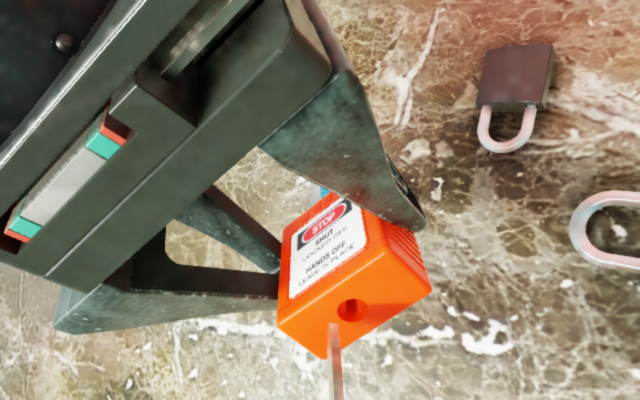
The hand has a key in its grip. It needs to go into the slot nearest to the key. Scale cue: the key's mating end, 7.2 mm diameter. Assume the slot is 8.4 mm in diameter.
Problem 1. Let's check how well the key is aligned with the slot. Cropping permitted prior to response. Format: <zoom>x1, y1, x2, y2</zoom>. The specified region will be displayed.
<zoom>260, 250, 410, 400</zoom>
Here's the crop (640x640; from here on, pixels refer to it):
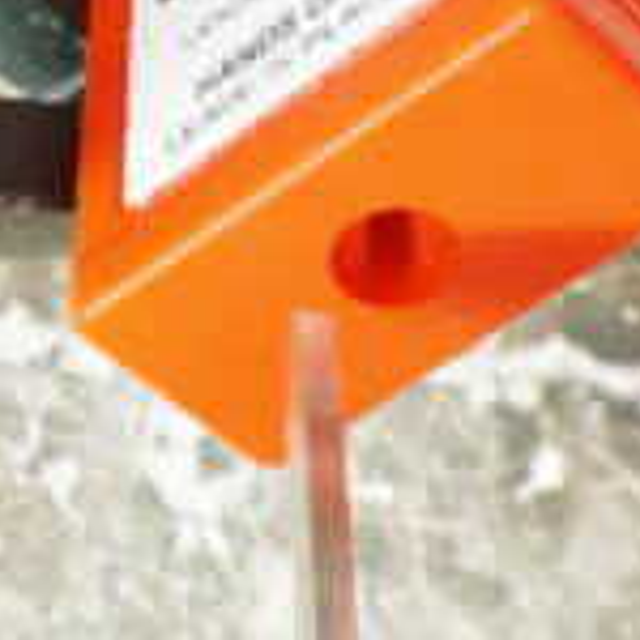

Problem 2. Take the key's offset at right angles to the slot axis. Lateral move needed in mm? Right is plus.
6 mm

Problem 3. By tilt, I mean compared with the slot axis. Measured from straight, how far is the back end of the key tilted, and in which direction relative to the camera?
4°, toward the camera

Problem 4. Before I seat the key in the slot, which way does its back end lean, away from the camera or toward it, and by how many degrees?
Toward the camera, by 4 degrees.

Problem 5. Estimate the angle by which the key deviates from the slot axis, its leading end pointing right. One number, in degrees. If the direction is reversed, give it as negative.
0
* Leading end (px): x=308, y=328
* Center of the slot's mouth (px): x=396, y=258
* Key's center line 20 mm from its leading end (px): x=324, y=604
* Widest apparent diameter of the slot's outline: 136 px
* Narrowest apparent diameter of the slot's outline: 99 px
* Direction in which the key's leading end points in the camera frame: [-0.02, -0.46, 0.89]
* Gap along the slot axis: 5 mm
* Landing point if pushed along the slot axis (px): x=303, y=261
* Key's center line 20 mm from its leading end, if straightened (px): x=328, y=622
